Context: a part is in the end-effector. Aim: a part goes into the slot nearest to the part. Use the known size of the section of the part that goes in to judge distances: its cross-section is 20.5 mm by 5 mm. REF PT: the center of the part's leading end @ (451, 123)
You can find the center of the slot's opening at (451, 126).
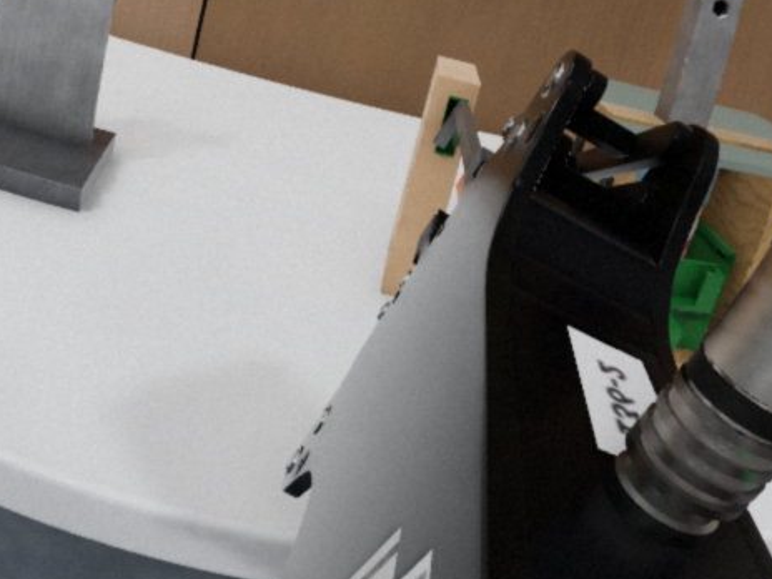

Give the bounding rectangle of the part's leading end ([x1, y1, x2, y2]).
[432, 99, 470, 146]

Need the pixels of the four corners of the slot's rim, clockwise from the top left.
(449, 98), (467, 102), (453, 155), (435, 150)

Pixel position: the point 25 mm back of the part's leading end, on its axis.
(453, 138)

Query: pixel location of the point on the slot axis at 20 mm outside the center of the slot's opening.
(452, 139)

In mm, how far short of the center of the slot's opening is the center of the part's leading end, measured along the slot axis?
Can't tell exactly when looking along the axis: probably 0 to 12 mm. A look from the side would help.

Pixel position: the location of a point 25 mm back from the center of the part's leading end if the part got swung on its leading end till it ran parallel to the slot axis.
(452, 139)

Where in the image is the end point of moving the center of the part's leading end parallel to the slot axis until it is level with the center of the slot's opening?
(451, 121)

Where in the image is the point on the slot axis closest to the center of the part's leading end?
(451, 128)

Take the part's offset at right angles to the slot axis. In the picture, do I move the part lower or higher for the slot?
Move it lower in the picture.

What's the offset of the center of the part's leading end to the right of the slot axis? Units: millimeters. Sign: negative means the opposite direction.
0

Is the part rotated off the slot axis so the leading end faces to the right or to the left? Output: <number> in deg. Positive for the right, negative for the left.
-1

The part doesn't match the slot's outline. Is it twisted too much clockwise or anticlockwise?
clockwise

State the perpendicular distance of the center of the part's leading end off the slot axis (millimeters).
2
